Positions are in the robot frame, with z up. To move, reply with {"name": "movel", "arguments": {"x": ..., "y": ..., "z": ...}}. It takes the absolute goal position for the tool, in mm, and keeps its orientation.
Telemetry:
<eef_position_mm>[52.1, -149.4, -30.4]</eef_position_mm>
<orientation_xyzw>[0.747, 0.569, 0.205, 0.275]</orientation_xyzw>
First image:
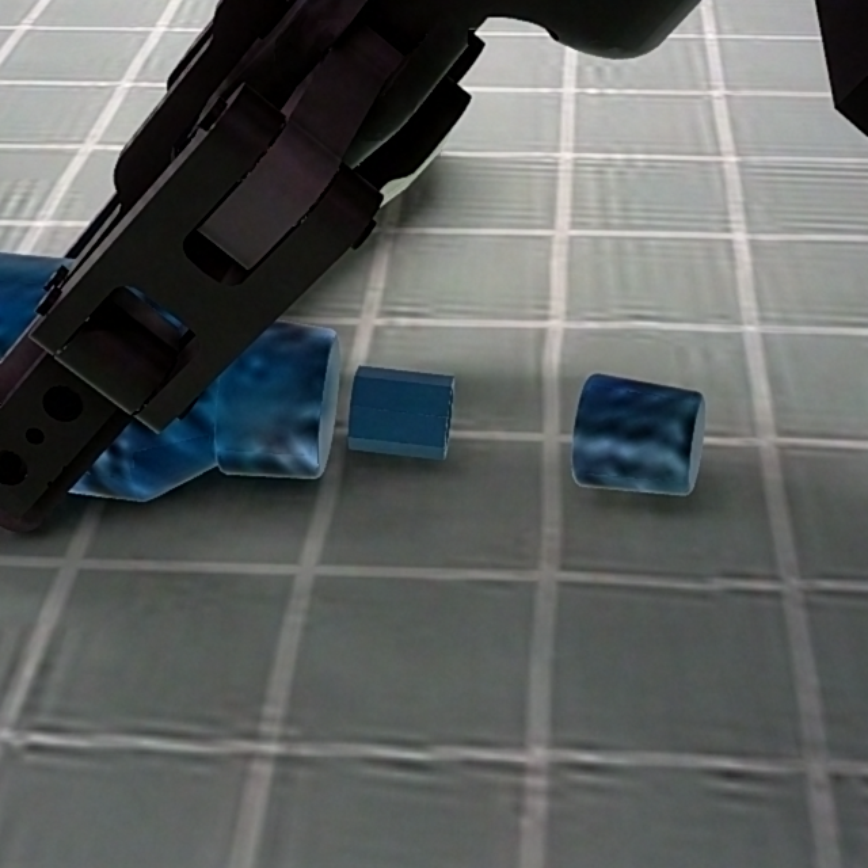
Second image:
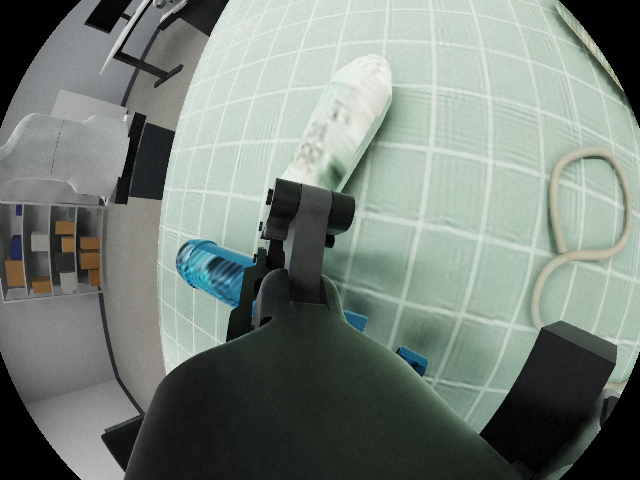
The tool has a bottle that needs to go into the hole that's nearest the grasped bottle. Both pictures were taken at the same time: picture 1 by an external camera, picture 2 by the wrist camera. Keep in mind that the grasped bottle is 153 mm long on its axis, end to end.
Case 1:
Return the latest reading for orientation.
[0.747, 0.569, 0.205, 0.275]
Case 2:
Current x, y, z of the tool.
[52.1, -149.4, -30.4]
